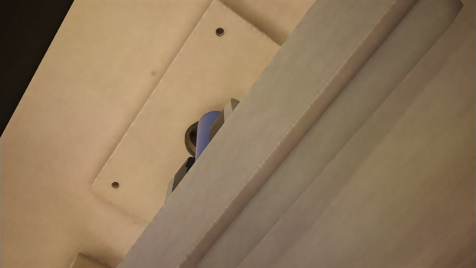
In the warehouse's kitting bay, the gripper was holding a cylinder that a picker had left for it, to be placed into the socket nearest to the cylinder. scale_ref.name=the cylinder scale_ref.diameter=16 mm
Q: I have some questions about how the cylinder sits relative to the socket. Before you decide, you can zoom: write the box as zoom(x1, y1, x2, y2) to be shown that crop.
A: zoom(140, 40, 270, 170)
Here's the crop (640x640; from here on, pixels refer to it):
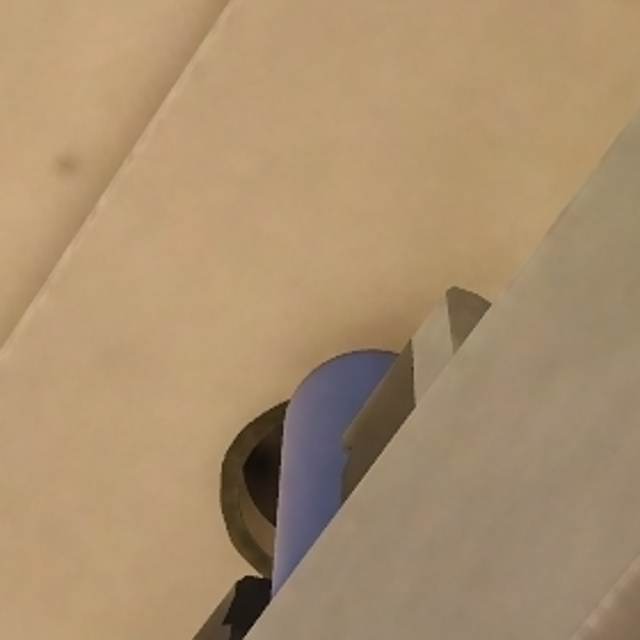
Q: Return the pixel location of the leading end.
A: (371,429)
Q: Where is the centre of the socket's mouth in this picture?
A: (331,497)
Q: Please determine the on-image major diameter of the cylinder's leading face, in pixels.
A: 174 px
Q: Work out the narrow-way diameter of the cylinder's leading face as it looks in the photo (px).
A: 160 px
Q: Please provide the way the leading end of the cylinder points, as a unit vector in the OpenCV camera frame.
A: [-0.06, -0.41, 0.91]
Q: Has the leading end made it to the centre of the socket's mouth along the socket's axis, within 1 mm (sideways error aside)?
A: No
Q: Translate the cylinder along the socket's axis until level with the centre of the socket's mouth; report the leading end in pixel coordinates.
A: (371,406)
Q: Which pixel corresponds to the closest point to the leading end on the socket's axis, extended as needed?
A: (330,522)
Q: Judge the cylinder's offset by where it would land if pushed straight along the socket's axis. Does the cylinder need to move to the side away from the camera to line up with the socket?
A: Yes
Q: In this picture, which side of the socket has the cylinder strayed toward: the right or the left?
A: It has strayed toward the right.
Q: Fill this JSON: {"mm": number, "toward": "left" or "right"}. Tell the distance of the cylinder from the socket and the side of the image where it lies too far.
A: {"mm": 3.6, "toward": "right"}
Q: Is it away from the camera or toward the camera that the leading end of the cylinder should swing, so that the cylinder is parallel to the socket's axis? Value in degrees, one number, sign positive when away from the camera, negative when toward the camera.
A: 1
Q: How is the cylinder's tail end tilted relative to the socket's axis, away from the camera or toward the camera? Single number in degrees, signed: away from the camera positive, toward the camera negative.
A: 1
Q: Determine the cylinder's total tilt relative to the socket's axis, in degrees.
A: 1°
